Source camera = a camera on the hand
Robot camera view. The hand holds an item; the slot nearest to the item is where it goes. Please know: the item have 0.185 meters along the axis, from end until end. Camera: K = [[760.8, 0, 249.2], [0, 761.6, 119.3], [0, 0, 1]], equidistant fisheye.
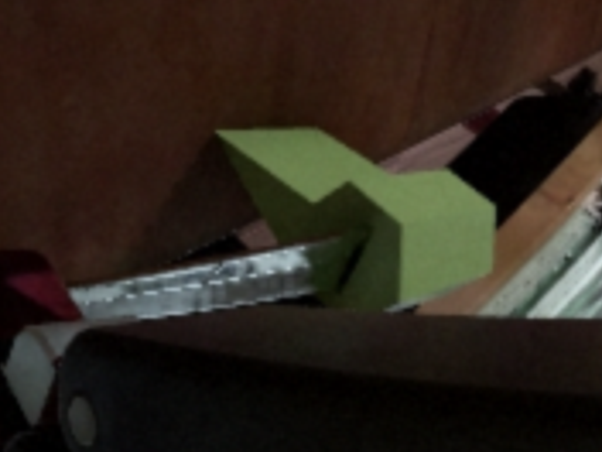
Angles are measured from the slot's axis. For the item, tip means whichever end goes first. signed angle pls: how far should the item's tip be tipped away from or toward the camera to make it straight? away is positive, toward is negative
-5.1°
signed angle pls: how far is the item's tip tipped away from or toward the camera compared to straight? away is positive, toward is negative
+5.1°
